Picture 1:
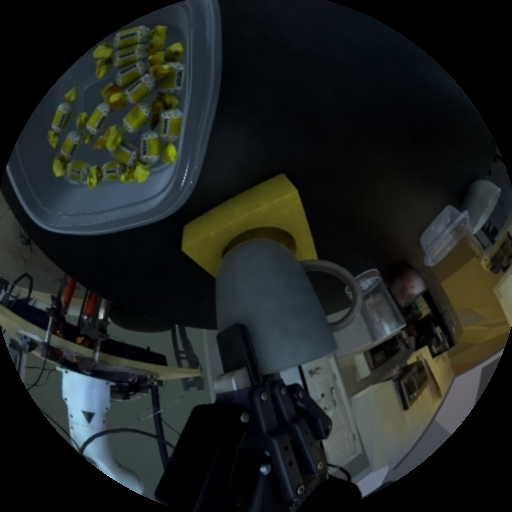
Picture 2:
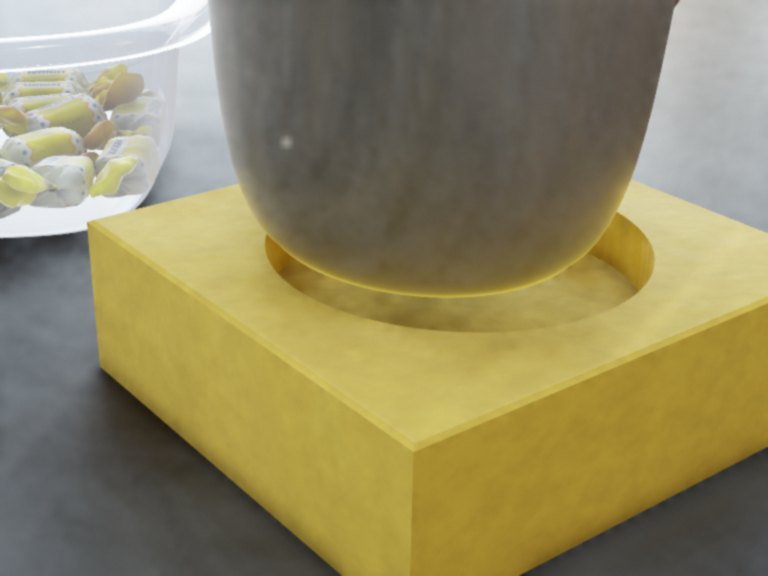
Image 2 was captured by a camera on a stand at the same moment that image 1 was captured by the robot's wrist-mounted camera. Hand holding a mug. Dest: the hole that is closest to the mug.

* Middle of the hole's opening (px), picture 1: [260, 257]
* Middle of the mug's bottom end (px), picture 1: [254, 261]
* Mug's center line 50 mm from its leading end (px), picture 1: [266, 306]
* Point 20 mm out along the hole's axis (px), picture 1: [264, 272]
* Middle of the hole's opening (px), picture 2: [458, 241]
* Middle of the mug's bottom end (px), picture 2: [425, 223]
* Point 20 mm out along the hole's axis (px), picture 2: [462, 149]
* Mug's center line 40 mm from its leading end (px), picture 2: [438, 32]
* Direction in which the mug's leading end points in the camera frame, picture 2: [-0.05, 0.88, 0.48]
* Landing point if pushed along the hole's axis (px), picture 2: [424, 243]
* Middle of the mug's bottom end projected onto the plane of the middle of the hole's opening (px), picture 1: [253, 257]
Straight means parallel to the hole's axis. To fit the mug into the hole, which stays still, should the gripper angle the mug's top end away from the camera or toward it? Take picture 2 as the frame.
Angle the top end 2.5 degrees away from the camera.
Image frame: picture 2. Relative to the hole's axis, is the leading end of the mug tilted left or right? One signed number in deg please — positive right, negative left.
-2.0
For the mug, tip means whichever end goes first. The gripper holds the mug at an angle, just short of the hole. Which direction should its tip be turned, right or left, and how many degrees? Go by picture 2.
Right, 2.0 degrees
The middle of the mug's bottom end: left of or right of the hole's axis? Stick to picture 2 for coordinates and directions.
Left
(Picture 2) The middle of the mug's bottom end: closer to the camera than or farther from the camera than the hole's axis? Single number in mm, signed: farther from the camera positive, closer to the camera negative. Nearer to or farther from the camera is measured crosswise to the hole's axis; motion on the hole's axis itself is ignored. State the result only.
-1.5
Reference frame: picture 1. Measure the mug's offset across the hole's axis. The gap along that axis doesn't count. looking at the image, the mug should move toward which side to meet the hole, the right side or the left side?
the right side
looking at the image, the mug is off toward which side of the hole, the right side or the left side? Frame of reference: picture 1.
the left side
